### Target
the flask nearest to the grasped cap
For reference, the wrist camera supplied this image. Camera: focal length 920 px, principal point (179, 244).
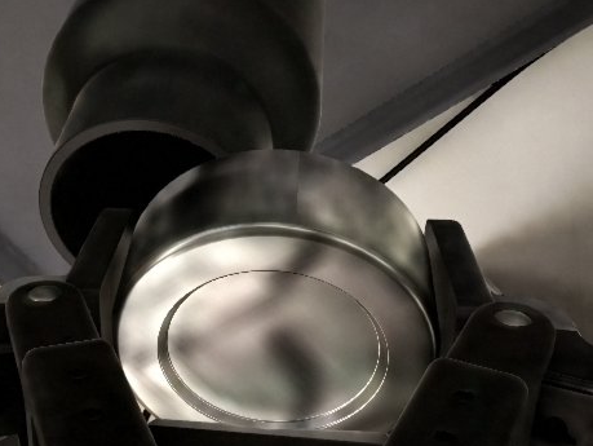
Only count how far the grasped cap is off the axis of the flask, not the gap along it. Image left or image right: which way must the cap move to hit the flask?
Image left

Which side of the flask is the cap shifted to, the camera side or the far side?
The camera side, 8.2 mm.

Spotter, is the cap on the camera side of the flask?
Yes
